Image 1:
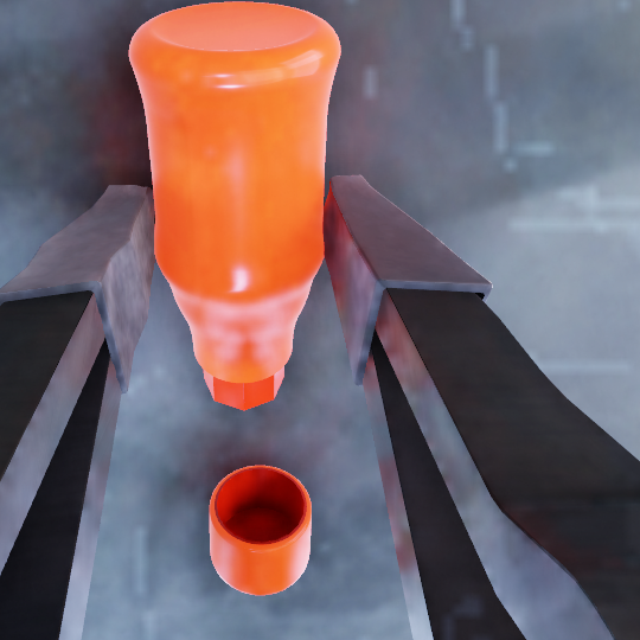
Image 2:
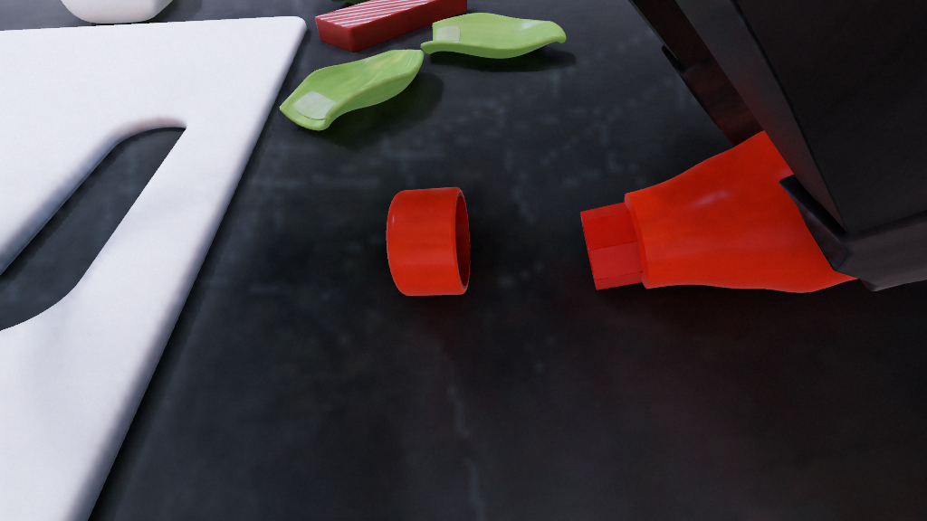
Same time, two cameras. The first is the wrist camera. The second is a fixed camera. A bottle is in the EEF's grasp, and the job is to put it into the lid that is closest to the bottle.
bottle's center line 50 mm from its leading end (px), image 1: [238, 156]
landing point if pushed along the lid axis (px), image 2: [469, 255]
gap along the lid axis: 24 mm
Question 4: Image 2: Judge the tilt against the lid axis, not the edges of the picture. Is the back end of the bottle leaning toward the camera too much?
Yes
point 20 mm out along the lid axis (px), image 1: [261, 418]
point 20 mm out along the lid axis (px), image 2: [571, 235]
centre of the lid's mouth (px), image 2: [463, 240]
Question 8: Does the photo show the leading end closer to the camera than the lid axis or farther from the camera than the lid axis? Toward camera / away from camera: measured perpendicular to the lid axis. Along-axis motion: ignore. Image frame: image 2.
farther
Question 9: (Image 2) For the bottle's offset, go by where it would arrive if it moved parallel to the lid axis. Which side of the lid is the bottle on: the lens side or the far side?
the far side
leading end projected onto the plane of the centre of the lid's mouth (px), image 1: [243, 474]
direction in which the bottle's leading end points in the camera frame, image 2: [-0.94, 0.20, 0.27]
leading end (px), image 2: [587, 250]
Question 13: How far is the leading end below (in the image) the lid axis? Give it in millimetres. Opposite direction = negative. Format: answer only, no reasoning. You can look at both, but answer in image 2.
3
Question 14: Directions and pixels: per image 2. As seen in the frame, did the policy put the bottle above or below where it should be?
Below
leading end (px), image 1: [244, 376]
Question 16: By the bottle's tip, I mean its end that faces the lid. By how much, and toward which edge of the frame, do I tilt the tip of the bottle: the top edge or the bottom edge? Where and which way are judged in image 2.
9.7° toward the top edge
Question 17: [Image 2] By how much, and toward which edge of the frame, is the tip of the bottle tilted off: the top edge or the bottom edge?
9.7° toward the bottom edge
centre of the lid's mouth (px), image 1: [260, 503]
